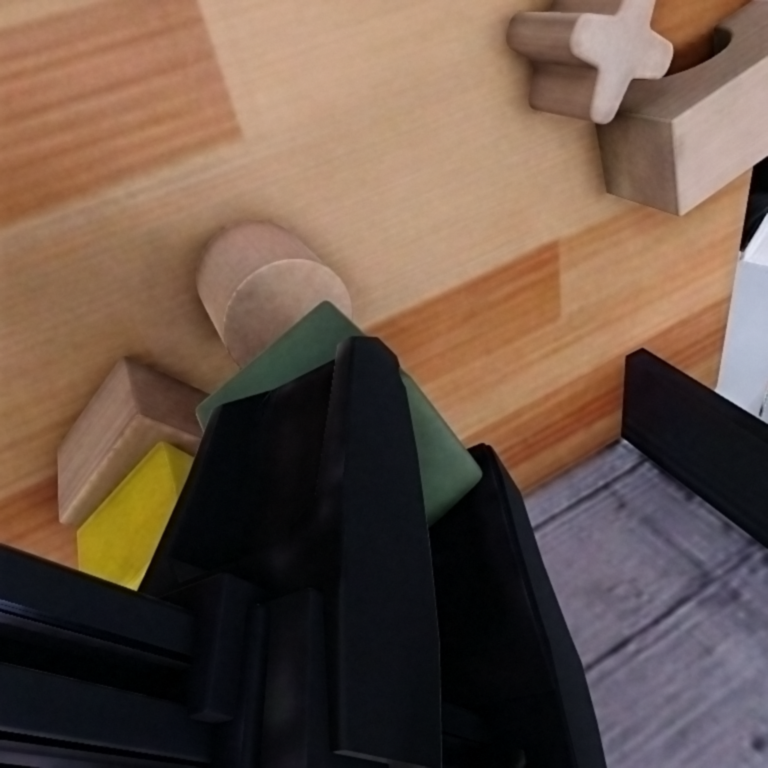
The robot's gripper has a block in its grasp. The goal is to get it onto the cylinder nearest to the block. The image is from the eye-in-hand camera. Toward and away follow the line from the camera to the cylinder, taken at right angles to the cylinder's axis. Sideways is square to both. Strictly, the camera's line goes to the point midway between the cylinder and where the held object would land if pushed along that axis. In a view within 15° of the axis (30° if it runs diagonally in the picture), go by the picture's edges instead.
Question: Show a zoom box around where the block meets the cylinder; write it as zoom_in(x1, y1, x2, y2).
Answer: zoom_in(100, 210, 480, 590)
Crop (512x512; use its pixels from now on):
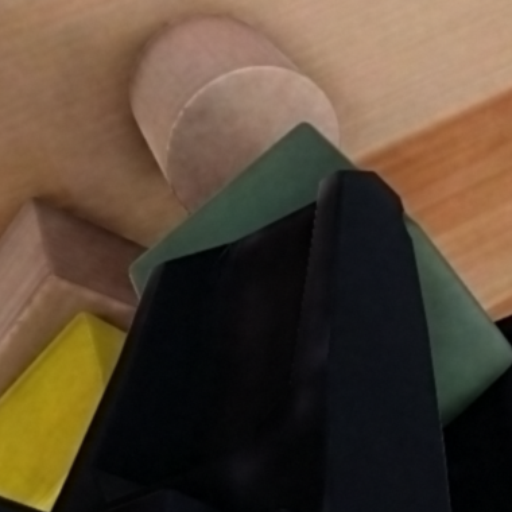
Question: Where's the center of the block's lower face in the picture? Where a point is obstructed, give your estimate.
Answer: (278, 256)
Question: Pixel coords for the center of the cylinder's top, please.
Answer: (258, 154)
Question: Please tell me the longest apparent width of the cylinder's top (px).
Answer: 183
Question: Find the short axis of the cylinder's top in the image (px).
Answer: 159
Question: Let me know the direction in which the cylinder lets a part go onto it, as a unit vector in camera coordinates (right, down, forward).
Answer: [-0.44, -0.48, 0.76]
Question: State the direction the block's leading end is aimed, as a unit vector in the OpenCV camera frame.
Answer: [-0.43, -0.47, 0.77]
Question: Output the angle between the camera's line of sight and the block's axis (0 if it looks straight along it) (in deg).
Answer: 37
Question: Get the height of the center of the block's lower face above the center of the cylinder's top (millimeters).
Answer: 27.4
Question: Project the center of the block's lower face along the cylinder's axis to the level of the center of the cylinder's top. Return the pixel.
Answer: (218, 167)
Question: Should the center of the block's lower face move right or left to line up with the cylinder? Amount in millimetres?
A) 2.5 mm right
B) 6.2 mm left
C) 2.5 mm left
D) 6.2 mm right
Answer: D
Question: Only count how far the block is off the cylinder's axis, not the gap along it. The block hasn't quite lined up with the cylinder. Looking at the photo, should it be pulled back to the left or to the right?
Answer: It should be pulled back to the right.
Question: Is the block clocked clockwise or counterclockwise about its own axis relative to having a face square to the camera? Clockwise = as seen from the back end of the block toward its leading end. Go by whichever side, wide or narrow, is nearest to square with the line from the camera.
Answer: counterclockwise
